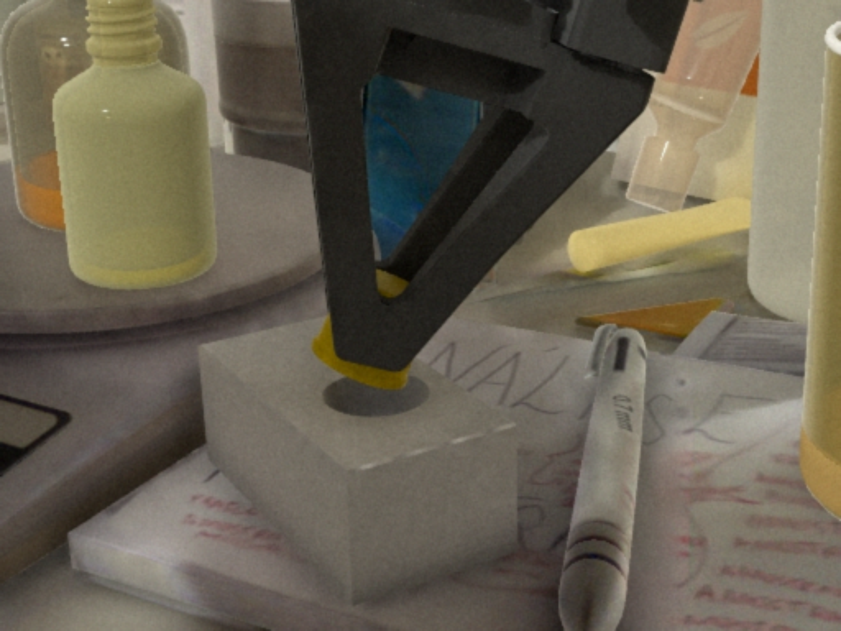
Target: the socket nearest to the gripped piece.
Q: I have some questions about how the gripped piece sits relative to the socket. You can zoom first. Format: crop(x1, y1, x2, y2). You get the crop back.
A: crop(230, 220, 500, 490)
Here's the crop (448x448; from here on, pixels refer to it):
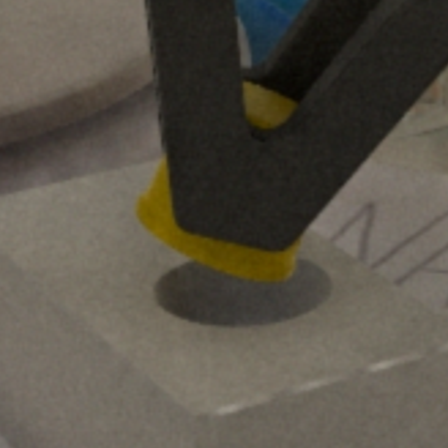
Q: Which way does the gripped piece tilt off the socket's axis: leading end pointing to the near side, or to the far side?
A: Near side
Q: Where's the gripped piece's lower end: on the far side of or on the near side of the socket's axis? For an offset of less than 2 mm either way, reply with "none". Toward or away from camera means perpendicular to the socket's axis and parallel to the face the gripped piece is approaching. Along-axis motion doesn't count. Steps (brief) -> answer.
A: Leading end at [213, 240], socket at [243, 288]
Gap along the axis ≈ 7.2 mm
Pushed straight in, it lands at [216, 292]
Its miss has a component of 2.7 px to the near side
Scale that way ≈ 3.24 px/mm
Offset = 2.7 / 3.24 = 0.8 mm
=> none
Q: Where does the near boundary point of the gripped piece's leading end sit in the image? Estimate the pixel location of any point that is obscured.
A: [217, 270]
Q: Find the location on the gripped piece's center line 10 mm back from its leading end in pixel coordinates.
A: [243, 171]
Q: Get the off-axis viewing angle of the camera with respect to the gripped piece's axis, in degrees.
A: 73
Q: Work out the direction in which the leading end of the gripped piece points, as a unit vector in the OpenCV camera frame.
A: [-0.39, 0.88, 0.25]
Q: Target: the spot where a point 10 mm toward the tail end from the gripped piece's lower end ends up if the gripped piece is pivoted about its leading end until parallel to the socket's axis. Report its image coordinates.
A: [210, 168]
